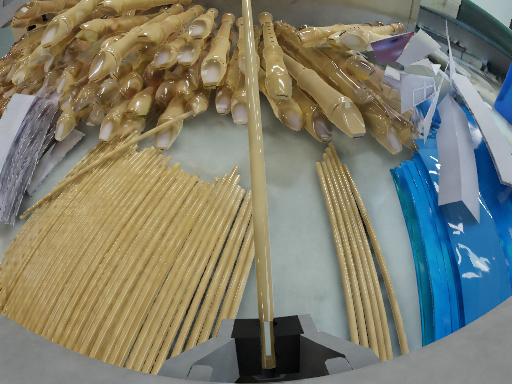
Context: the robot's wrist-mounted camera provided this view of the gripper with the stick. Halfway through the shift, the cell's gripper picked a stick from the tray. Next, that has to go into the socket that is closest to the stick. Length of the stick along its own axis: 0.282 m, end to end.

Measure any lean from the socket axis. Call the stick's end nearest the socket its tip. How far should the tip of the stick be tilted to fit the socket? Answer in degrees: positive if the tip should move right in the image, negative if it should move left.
-5°
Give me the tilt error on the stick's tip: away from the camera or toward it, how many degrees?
Toward the camera, 4°
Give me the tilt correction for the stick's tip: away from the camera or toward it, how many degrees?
Away from the camera, 4°
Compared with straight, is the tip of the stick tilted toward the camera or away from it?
The tip is tilted 4° toward the camera.
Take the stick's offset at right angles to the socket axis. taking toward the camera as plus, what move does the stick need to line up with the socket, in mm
-1.9 mm
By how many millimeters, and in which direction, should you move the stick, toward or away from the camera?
1.9 mm away from the camera
